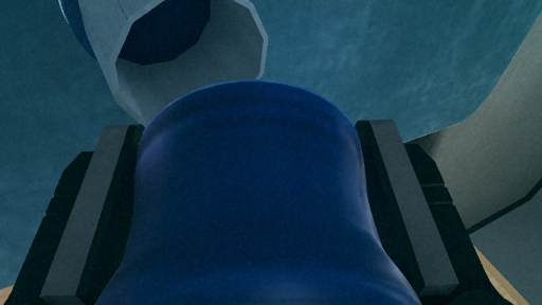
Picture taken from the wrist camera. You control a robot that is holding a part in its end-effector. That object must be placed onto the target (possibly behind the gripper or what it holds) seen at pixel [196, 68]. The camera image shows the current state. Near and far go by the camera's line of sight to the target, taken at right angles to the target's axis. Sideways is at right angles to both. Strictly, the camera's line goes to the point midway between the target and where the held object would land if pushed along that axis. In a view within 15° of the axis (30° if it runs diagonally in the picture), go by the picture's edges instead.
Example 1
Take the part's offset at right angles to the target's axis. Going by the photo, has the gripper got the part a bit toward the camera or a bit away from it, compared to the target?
A bit away from the camera, 7.4 mm.
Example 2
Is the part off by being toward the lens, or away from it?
Away from the lens, 7.4 mm.
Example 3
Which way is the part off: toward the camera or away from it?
Away from the camera, 7.4 mm.
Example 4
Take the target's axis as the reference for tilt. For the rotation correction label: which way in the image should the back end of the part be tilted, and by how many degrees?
Right, 24°
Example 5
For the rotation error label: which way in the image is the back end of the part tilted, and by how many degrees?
Left, 24°
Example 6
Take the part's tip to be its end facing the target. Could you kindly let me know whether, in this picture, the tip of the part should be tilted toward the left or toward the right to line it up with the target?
The tip should be tilted toward the left.
